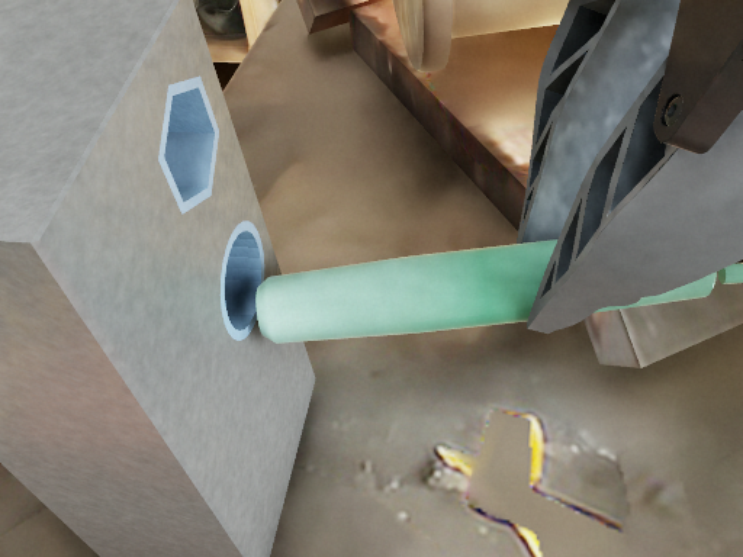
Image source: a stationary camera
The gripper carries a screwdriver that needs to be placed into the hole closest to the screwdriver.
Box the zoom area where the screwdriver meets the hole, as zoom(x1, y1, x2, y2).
zoom(170, 150, 550, 530)
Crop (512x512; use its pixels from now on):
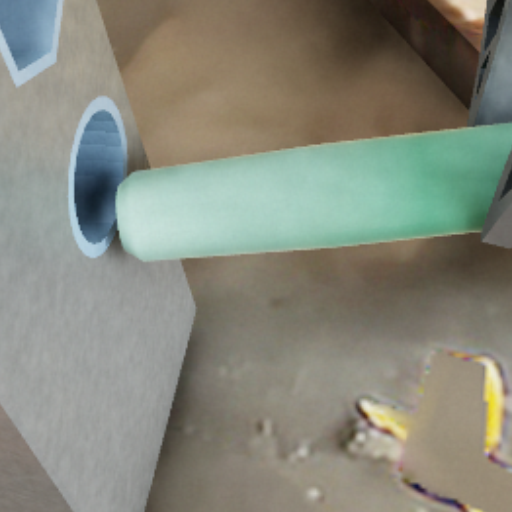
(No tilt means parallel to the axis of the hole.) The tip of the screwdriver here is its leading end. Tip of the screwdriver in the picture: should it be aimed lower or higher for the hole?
higher
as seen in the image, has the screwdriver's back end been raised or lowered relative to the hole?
it's been raised.
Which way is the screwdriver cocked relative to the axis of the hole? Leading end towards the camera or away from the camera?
Towards
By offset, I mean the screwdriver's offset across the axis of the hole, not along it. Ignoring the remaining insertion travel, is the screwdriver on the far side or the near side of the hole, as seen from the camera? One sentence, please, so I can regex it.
It is on the far side.
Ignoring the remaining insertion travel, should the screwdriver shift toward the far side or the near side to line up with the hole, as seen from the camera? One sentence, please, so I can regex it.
It should shift toward the near side.
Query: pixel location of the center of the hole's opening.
x=100, y=177
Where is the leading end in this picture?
x=117, y=218
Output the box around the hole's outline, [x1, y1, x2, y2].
[73, 109, 123, 244]
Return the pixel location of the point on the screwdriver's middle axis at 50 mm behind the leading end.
x=439, y=186
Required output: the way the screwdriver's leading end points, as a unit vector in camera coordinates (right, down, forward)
[-0.99, 0.10, 0.05]
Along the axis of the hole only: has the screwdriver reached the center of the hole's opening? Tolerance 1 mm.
Yes
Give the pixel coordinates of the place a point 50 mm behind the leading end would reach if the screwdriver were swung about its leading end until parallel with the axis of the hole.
x=442, y=242
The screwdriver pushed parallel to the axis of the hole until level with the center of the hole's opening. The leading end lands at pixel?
x=111, y=218
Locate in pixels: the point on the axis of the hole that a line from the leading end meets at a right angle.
x=105, y=177
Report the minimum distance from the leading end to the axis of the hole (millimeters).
8.8 mm
